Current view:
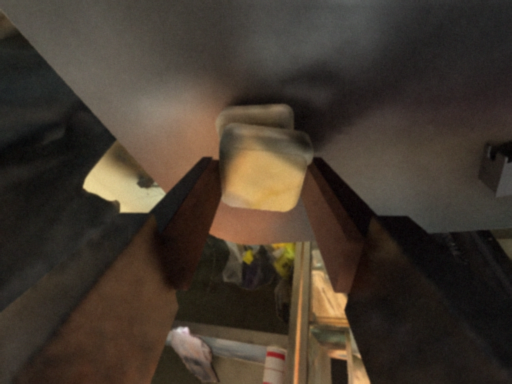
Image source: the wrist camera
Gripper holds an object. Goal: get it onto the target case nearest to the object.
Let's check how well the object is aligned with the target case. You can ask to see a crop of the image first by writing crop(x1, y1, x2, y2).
crop(190, 60, 360, 230)
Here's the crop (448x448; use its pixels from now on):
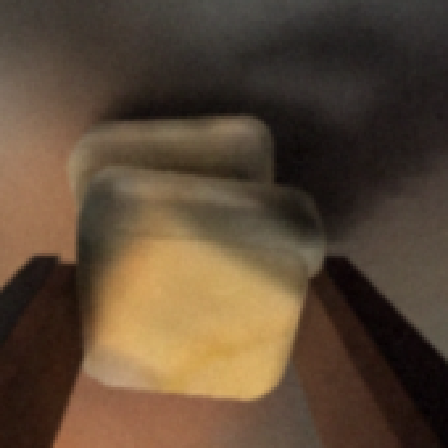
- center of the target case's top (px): [168, 246]
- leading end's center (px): [190, 272]
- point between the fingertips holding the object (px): [188, 309]
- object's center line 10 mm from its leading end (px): [190, 311]
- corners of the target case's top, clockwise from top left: [64, 164], [254, 160], [257, 317], [103, 312]
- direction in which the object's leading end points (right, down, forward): [0.02, -0.68, 0.73]
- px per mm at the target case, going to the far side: 4.8
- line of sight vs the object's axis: 35°
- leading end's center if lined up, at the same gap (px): [158, 272]
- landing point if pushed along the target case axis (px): [198, 246]

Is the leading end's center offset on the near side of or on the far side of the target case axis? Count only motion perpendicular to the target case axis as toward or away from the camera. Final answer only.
near side

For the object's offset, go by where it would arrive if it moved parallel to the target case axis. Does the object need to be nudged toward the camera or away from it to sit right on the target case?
Away from it

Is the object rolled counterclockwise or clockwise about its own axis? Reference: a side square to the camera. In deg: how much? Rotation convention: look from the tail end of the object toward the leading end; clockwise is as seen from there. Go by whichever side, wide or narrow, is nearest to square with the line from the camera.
clockwise, 7°

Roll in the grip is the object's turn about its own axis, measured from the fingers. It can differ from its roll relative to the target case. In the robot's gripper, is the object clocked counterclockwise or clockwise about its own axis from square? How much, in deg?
clockwise, 7°

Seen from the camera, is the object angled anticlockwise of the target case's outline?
No

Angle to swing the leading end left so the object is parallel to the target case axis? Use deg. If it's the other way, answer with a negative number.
-9

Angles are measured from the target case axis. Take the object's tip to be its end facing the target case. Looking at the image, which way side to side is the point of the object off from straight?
Left

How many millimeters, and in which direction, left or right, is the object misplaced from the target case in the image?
4.9 mm, right

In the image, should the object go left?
Yes

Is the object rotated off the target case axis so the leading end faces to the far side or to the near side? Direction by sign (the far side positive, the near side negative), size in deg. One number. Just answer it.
4

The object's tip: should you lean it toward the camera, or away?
toward
